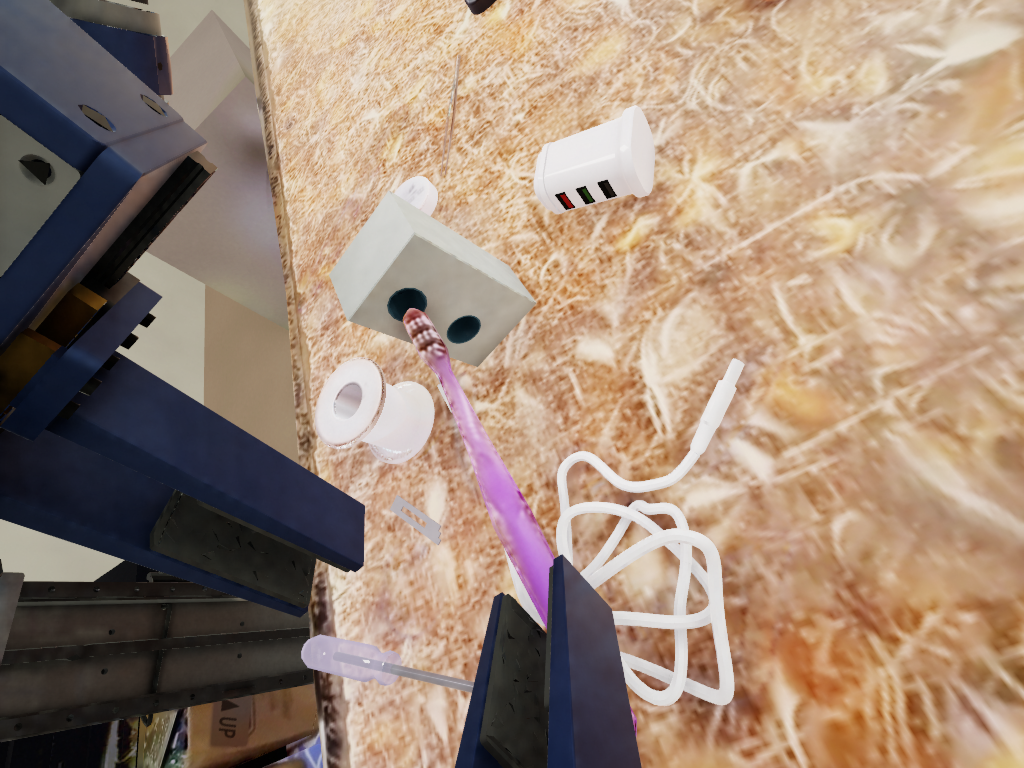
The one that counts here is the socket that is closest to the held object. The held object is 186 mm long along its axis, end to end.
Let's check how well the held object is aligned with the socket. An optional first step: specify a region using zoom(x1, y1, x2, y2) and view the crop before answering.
zoom(360, 260, 490, 390)
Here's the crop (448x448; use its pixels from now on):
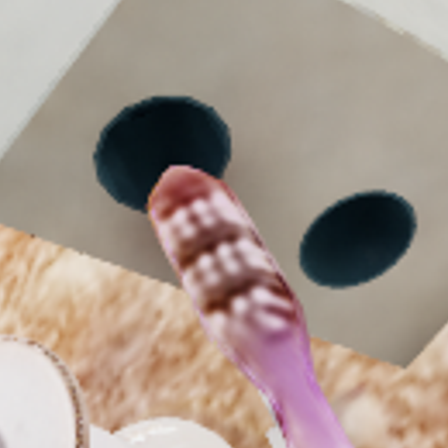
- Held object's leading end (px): (181, 182)
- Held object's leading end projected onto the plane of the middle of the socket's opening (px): (173, 168)
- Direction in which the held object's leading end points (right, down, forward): [-0.44, -0.77, 0.47]
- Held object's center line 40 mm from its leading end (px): (291, 404)
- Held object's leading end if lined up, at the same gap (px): (170, 170)
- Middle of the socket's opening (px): (163, 156)
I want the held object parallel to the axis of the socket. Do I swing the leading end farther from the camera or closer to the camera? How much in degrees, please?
Farther, 6 deg
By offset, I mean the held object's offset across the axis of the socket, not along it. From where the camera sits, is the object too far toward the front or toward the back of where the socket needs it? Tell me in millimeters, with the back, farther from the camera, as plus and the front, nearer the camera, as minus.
+3 mm
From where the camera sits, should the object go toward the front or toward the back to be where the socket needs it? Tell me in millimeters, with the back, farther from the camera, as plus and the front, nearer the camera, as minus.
-3 mm
